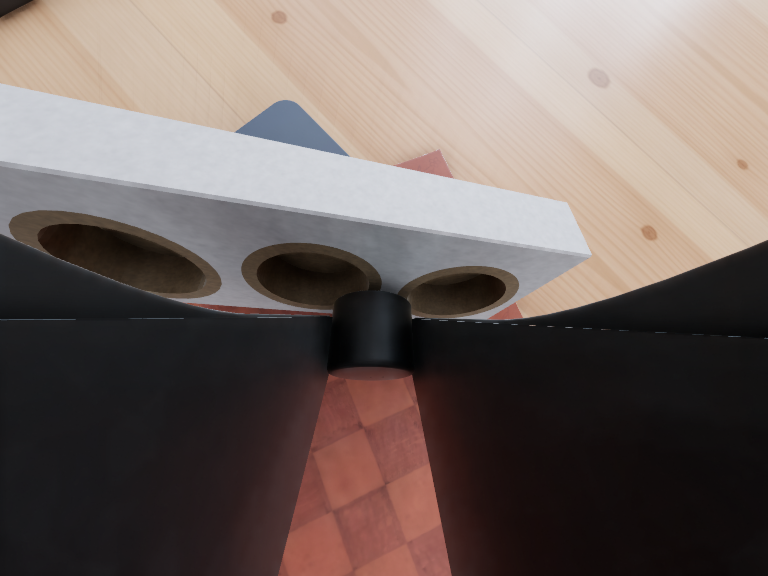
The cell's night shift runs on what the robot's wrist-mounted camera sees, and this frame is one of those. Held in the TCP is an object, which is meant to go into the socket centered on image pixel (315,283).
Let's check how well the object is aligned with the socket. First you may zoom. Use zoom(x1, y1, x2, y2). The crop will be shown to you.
zoom(170, 140, 520, 490)
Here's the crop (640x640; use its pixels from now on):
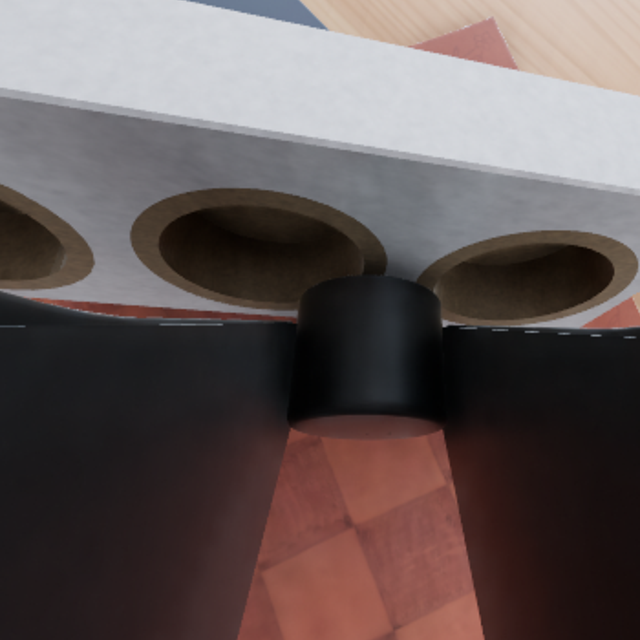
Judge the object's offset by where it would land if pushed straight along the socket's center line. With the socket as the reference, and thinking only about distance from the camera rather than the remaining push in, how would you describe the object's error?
Further from the camera than the target
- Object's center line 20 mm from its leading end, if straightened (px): (369, 406)
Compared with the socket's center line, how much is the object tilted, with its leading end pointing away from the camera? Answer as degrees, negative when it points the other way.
0
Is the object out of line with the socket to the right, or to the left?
right
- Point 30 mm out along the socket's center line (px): (243, 443)
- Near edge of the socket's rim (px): (256, 206)
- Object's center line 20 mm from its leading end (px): (368, 406)
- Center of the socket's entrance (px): (265, 263)
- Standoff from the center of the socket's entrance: 1.8 mm
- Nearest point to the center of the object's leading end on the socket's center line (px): (264, 271)
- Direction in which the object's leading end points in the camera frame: [0.00, -0.88, 0.47]
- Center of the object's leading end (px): (370, 306)
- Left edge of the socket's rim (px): (161, 257)
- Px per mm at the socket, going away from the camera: 2.7
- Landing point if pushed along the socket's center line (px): (370, 298)
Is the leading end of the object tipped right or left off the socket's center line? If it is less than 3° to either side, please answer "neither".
neither
